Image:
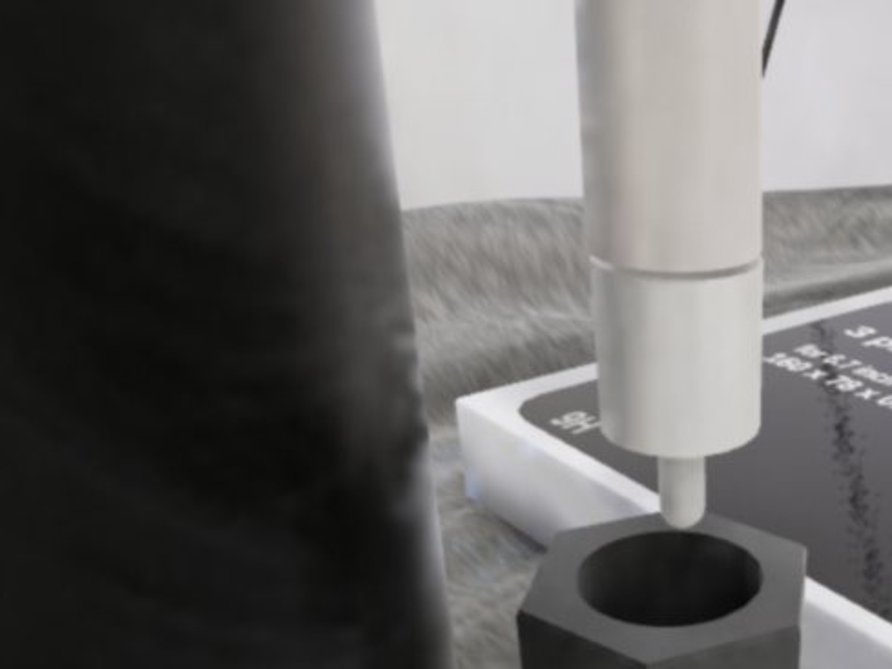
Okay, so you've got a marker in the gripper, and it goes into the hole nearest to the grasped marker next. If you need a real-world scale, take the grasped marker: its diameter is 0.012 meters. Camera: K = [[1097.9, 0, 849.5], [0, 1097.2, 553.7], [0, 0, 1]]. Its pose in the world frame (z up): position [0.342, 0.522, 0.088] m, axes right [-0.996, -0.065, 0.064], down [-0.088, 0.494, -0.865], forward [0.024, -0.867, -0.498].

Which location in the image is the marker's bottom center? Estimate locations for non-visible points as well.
[682, 525]
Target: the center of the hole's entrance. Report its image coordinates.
[670, 575]
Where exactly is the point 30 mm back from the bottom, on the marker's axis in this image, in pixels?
[674, 123]
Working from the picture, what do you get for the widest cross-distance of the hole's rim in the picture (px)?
187 px
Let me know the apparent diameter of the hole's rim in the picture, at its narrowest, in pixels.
96 px
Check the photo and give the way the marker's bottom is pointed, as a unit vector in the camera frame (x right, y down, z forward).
[-0.06, 0.86, 0.51]
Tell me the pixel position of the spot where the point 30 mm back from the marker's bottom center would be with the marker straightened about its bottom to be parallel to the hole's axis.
[677, 123]
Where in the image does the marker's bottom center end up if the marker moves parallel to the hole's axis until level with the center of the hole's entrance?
[683, 558]
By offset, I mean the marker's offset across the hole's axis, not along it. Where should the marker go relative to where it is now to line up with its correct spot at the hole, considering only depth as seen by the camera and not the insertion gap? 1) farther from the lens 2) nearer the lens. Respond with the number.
2
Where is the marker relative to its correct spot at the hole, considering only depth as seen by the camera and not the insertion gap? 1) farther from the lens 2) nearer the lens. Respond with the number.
1
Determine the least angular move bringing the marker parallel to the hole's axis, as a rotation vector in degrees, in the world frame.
[1, 0, 0]
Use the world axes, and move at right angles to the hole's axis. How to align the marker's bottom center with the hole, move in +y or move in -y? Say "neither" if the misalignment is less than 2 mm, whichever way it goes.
+y
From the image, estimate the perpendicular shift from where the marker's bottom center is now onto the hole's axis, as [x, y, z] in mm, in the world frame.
[0.5, 2.7, 0.0]
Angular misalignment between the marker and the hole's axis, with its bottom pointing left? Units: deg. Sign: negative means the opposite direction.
0
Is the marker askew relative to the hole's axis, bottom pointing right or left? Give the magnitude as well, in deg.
0°
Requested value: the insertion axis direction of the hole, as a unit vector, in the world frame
[0.00, 0.00, -1.00]
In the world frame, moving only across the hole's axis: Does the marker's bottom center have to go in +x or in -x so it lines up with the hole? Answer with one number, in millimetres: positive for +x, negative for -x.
0.5
